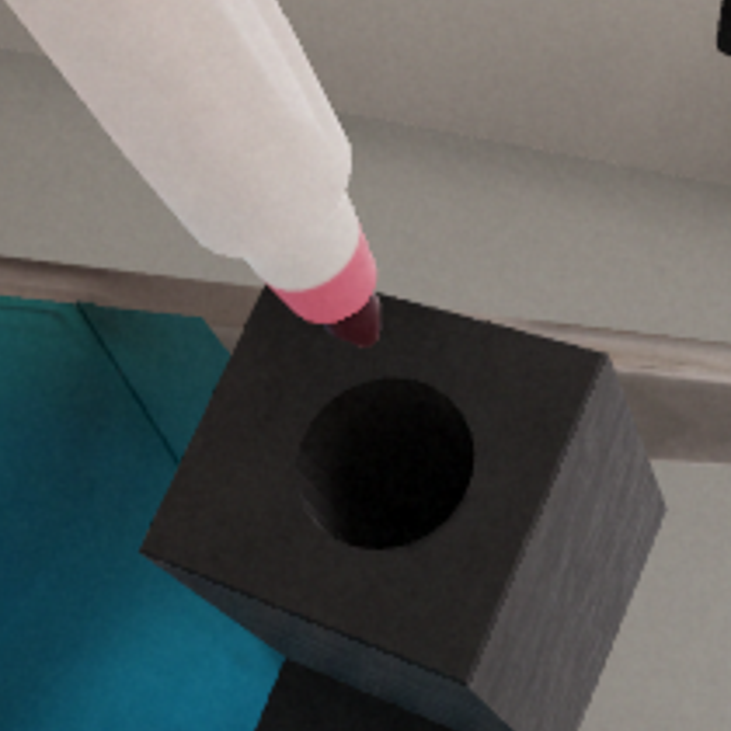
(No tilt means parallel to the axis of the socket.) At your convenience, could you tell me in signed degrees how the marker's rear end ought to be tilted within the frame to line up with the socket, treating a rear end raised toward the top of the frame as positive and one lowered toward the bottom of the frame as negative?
-4.0°
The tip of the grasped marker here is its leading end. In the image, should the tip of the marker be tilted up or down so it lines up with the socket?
up
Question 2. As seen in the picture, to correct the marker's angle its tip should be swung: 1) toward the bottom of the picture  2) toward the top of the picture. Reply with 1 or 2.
2
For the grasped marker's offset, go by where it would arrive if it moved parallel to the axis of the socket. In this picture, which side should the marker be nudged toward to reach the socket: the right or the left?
It should be nudged toward the left.
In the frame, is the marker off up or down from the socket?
up
